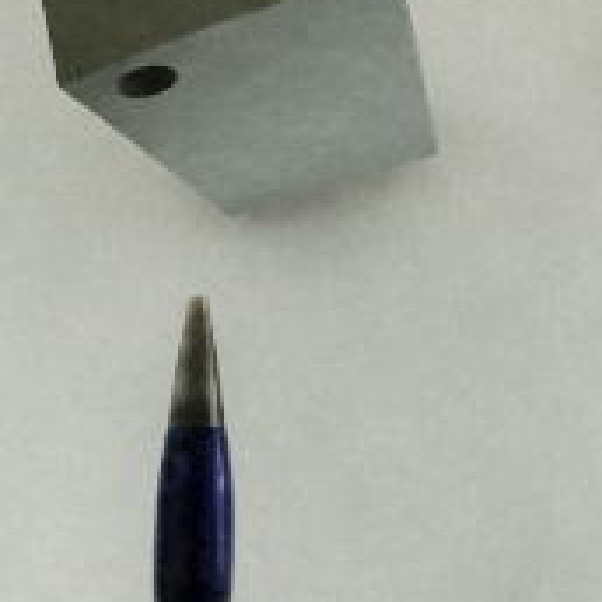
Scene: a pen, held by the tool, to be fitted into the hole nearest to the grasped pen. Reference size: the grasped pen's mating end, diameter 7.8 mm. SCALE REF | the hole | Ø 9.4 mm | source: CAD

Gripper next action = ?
Swing the pen's back end 13 deg right, pivoting on its leading end. Move the pen 6.0 mm to the near side. Then slide it straight in.
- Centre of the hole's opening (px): [147, 82]
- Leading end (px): [198, 297]
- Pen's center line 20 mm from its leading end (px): [196, 434]
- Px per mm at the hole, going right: 6.7
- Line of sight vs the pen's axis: 77 deg

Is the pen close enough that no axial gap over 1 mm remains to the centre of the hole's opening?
No
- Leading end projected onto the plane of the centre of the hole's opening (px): [152, 99]
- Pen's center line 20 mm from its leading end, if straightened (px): [228, 431]
